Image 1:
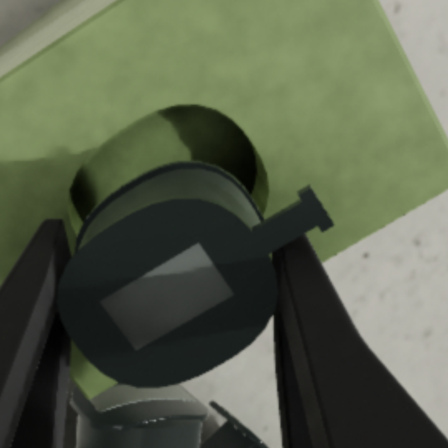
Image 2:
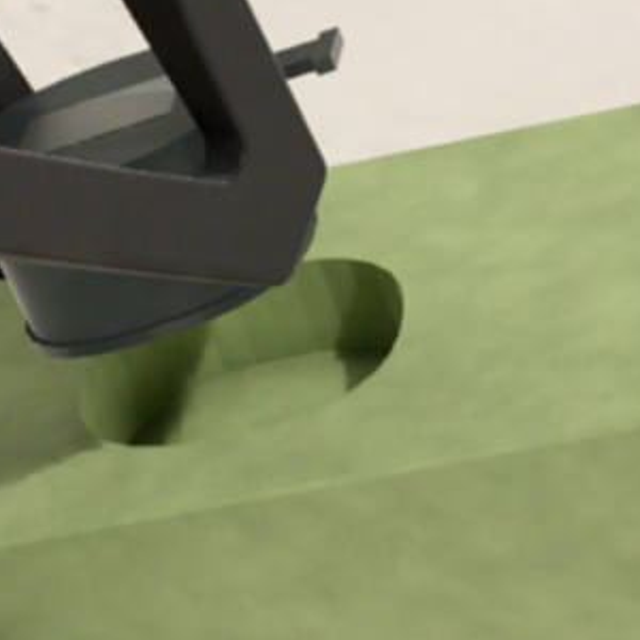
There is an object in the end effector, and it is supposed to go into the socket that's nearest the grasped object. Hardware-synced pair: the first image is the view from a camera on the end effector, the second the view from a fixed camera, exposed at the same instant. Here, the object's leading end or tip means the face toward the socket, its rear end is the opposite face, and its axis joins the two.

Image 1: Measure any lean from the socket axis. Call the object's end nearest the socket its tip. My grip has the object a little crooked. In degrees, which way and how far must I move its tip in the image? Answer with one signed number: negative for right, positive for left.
7°
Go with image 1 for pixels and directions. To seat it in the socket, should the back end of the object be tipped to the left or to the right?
right
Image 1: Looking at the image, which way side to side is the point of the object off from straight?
Right
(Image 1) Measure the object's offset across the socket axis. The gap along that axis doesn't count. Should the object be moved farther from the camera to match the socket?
No
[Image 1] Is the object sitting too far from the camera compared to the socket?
Yes
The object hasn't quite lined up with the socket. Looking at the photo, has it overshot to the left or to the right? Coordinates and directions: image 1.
It has overshot to the left.
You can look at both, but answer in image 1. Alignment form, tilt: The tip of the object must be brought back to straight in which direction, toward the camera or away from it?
The tip must be brought back 3° toward the camera.
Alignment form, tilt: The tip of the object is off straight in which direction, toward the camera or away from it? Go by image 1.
The tip is off straight by 3° away from the camera.
